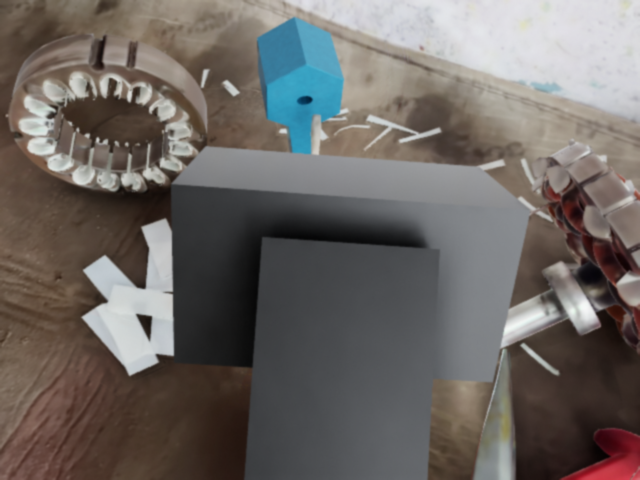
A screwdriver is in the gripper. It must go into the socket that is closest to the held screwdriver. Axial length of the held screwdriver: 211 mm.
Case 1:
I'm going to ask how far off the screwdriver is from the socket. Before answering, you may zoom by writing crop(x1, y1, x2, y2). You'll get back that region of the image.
crop(260, 70, 360, 170)
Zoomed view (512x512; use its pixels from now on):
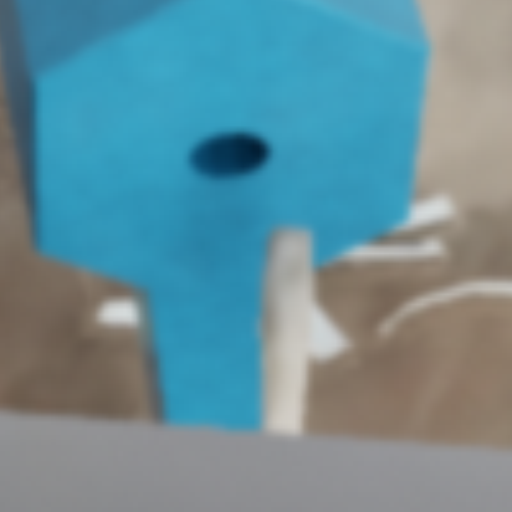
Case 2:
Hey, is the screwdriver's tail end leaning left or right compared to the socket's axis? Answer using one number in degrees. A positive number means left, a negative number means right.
+12.0
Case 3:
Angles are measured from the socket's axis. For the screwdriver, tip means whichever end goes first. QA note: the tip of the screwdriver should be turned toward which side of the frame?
Left
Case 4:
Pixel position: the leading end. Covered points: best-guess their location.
[290, 229]
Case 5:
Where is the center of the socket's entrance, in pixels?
[229, 155]
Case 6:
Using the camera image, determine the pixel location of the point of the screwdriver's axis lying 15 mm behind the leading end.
[284, 353]
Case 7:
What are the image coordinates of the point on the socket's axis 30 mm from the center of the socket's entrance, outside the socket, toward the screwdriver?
[286, 394]
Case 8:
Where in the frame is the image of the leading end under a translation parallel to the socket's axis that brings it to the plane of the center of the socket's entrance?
[271, 156]
